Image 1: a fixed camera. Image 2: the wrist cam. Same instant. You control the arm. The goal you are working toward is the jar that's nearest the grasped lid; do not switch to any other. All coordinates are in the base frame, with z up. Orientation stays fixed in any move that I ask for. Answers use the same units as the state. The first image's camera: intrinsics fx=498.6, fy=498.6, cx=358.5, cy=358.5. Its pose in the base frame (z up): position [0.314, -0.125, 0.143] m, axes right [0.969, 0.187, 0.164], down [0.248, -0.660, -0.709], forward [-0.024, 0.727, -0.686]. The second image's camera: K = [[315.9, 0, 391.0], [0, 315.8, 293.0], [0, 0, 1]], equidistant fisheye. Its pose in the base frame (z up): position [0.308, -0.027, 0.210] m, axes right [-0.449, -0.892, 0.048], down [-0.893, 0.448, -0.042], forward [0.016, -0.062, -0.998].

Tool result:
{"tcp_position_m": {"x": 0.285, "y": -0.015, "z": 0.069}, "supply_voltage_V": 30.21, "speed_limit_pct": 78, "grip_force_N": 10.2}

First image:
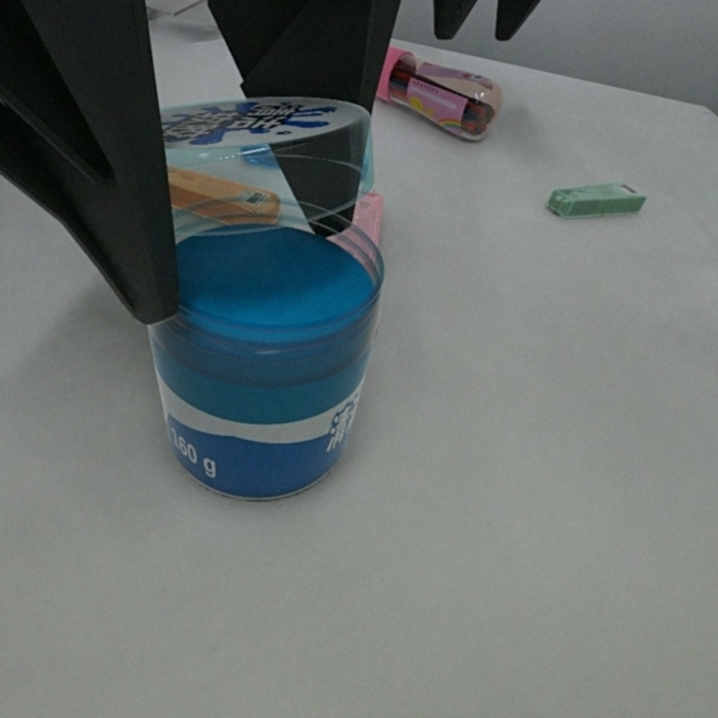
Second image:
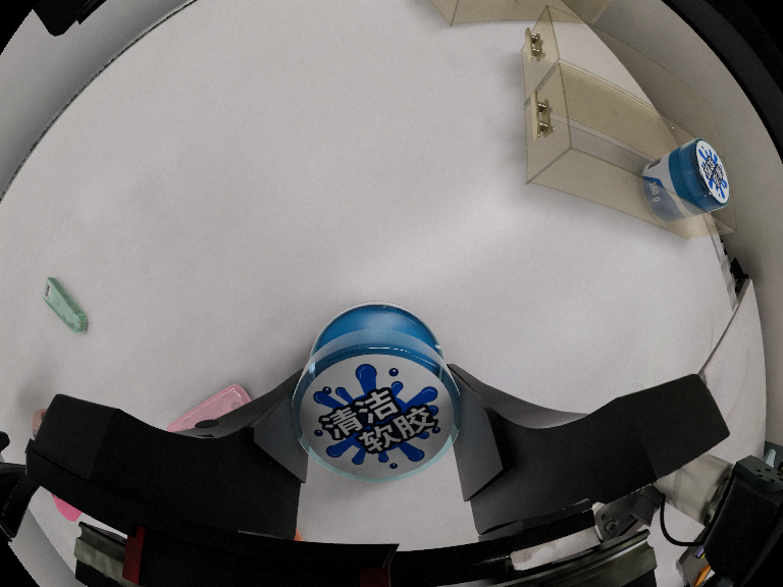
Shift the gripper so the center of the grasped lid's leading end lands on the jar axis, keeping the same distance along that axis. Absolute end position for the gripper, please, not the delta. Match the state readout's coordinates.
{"x": 0.294, "y": -0.020, "z": 0.069}
